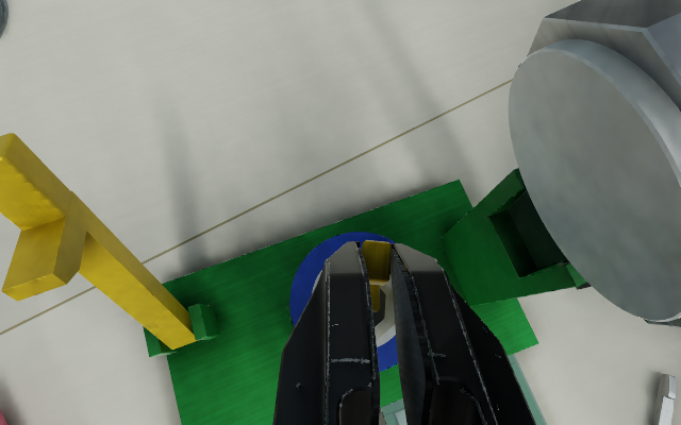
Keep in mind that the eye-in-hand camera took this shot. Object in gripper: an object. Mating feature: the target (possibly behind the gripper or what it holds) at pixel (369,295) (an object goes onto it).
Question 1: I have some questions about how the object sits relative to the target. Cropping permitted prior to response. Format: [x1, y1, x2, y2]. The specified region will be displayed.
[320, 220, 430, 330]
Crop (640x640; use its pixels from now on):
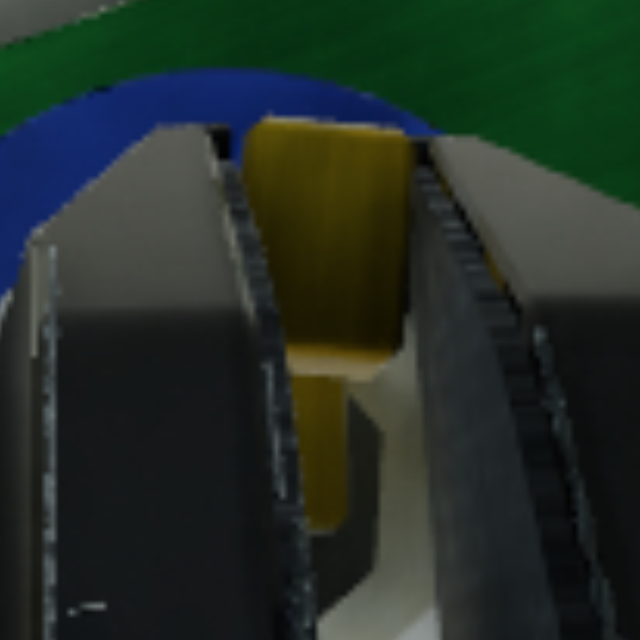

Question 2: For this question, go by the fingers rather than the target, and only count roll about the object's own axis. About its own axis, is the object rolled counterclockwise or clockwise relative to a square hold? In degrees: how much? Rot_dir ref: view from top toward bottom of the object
7 degrees clockwise

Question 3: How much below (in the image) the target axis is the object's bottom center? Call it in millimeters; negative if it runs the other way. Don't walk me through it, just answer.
-5.6

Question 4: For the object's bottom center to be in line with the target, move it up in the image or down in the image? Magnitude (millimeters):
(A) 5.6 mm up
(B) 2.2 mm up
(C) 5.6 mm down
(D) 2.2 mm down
C

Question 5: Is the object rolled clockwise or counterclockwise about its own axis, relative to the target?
clockwise

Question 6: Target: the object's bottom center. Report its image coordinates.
(312, 263)

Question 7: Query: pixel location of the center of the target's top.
(284, 436)

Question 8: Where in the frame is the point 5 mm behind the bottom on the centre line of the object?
(320, 245)

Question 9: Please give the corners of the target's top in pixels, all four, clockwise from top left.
(217, 346), (348, 346), (353, 529), (219, 529)

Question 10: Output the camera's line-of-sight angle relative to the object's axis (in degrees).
11

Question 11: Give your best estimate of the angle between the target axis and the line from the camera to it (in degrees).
6

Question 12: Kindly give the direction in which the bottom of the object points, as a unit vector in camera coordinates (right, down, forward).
[0.01, 0.30, 0.95]

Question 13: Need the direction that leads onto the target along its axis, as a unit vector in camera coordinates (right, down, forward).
[0.01, 0.29, 0.96]

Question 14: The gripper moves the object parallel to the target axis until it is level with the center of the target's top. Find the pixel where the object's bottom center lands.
(273, 345)

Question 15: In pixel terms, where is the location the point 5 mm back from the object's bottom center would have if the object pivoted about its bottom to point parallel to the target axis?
(321, 246)
